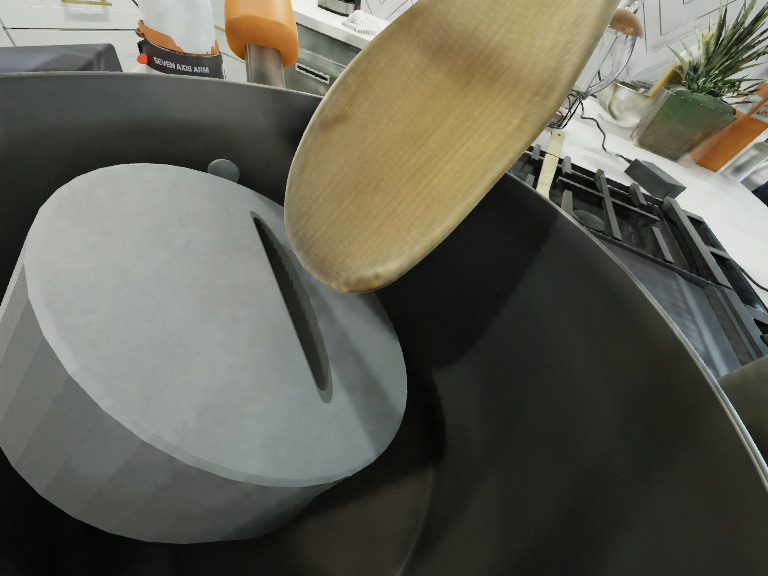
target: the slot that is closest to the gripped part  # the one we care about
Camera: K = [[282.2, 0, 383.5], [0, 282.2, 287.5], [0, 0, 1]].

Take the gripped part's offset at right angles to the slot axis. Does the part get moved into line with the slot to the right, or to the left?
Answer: right
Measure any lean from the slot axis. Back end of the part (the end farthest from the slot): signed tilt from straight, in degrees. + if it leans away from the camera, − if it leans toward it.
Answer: 8°
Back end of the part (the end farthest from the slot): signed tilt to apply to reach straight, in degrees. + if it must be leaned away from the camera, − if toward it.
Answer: -8°
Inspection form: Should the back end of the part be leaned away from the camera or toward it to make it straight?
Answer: The back end should be leaned 8° toward the camera.
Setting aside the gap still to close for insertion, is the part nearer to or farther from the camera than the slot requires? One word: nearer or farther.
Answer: farther
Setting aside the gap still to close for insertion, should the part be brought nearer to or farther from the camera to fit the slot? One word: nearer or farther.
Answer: nearer
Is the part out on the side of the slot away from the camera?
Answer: Yes
